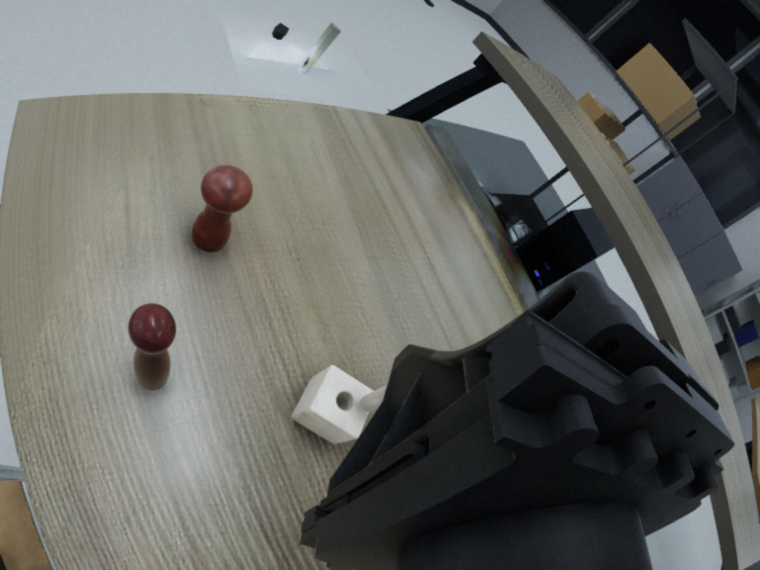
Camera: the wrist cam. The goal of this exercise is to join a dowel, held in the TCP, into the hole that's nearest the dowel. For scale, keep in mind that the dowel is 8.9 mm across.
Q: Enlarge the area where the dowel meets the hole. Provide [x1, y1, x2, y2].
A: [330, 340, 430, 440]
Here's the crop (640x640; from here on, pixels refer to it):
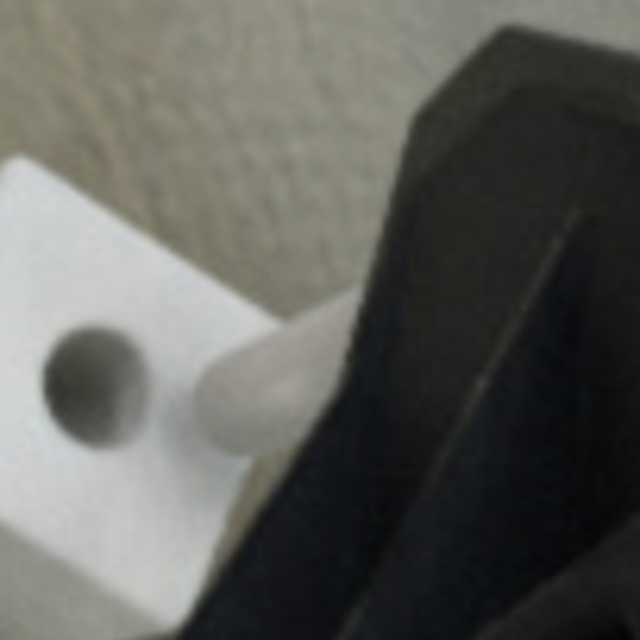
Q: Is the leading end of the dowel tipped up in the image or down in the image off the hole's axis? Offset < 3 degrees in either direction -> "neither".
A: neither
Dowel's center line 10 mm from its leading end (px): (298, 380)
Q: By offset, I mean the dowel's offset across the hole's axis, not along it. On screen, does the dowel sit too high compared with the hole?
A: No
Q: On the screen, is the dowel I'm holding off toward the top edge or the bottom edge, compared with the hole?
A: bottom
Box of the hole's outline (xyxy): [44, 325, 158, 449]
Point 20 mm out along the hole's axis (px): (225, 332)
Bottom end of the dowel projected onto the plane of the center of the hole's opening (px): (221, 413)
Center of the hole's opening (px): (102, 386)
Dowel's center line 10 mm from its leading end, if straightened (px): (303, 381)
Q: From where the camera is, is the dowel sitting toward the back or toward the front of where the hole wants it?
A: back
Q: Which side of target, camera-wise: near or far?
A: Far.
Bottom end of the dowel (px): (239, 406)
